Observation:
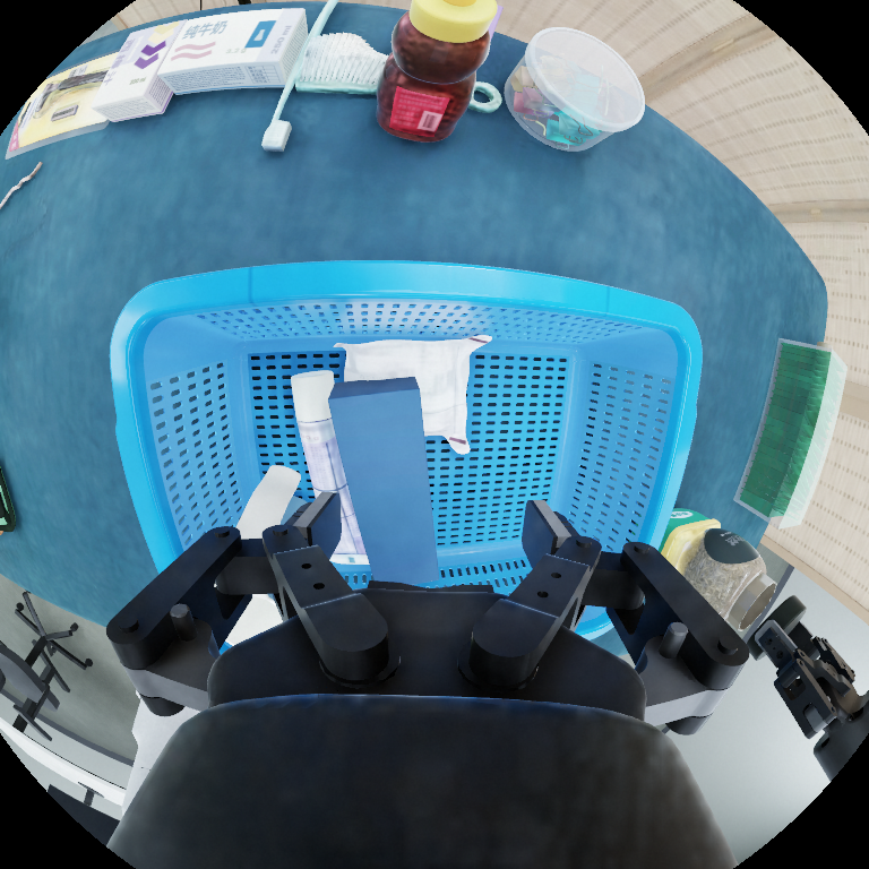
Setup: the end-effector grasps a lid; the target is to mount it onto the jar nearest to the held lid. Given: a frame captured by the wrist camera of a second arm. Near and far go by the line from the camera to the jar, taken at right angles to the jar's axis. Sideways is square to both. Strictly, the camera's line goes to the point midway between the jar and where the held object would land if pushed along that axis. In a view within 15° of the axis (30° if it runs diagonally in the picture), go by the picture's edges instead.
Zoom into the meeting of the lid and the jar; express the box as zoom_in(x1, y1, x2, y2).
zoom_in(700, 560, 820, 680)
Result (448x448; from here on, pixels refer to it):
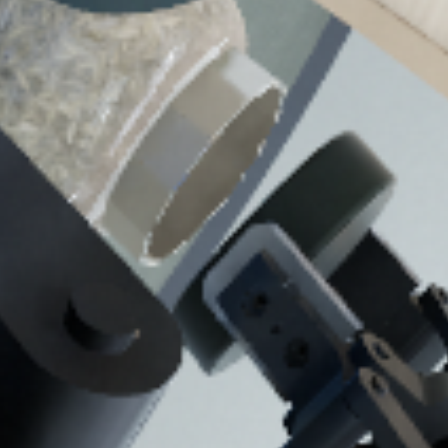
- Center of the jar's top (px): (217,175)
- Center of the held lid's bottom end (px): (262,228)
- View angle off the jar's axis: 75.9 degrees
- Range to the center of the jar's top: 39.2 cm
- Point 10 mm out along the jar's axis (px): (242,198)
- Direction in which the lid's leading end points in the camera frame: [-0.14, -0.42, 0.90]
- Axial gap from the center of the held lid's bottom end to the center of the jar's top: 21.0 mm
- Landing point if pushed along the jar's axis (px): (207,179)
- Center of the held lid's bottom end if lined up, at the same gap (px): (270,223)
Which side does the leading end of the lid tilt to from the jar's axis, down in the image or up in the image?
Up
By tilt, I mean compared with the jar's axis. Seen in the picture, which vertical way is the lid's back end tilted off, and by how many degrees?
Down, 6.7°
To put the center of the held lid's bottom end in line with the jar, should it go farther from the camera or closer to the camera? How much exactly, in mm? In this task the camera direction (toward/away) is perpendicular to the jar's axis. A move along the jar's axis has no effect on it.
Can't tell exactly from this view: probably between 1.0 mm closer and 20.0 mm farther. I'd look again from closer, or from another side.
